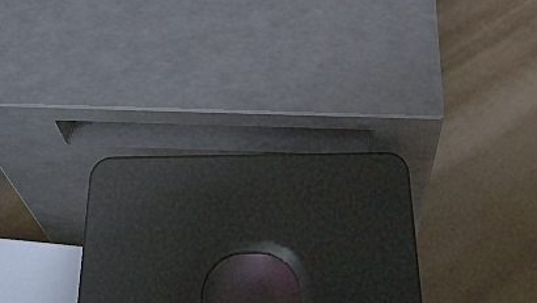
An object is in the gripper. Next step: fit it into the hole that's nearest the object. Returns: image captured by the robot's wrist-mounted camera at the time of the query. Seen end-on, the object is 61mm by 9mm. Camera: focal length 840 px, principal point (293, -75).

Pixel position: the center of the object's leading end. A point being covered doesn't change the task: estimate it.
(250, 160)
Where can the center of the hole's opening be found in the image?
(215, 137)
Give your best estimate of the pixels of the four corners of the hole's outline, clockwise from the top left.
(54, 120), (374, 129), (372, 155), (67, 145)
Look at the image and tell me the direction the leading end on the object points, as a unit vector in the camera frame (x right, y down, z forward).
[-0.03, -0.85, 0.52]
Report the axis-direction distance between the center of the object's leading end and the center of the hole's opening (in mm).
4.2
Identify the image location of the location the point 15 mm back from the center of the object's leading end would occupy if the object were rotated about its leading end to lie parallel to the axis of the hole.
(244, 236)
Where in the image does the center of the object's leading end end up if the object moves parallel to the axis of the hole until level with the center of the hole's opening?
(252, 140)
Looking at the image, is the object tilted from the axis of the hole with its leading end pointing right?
no
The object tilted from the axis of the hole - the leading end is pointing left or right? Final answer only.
left
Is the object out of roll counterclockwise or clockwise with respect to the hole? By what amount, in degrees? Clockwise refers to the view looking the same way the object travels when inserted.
4° clockwise
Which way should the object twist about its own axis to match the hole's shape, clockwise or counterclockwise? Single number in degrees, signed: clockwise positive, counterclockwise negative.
-4
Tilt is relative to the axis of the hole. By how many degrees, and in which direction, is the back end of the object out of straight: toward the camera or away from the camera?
9°, away from the camera
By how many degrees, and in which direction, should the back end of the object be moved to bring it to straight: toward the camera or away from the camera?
9°, toward the camera
